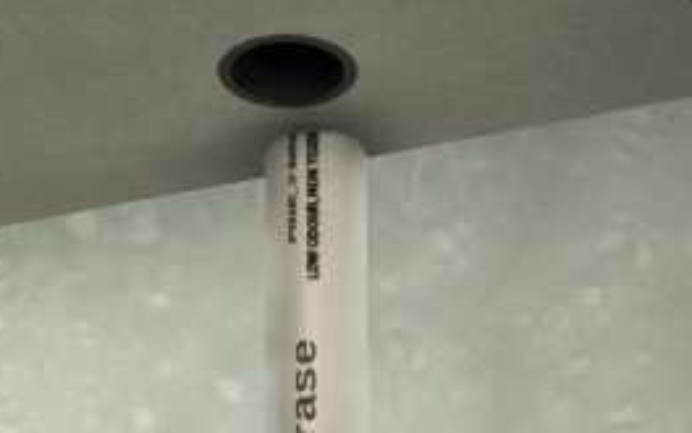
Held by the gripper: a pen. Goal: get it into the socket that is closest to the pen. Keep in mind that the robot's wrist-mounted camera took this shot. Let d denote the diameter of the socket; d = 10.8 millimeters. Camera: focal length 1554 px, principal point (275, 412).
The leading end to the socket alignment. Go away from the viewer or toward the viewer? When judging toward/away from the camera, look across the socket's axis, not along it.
Toward
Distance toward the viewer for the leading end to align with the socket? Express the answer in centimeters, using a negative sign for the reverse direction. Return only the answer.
1.15
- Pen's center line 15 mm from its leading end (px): (315, 287)
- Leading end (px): (315, 149)
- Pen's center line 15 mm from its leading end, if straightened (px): (314, 286)
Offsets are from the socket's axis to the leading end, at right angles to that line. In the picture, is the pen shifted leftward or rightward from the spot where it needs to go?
It's shifted rightward.
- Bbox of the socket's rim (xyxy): [230, 41, 344, 101]
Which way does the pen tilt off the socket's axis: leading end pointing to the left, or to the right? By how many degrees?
0°
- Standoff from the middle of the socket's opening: 0.20 cm
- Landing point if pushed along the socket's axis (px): (315, 132)
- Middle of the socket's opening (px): (287, 72)
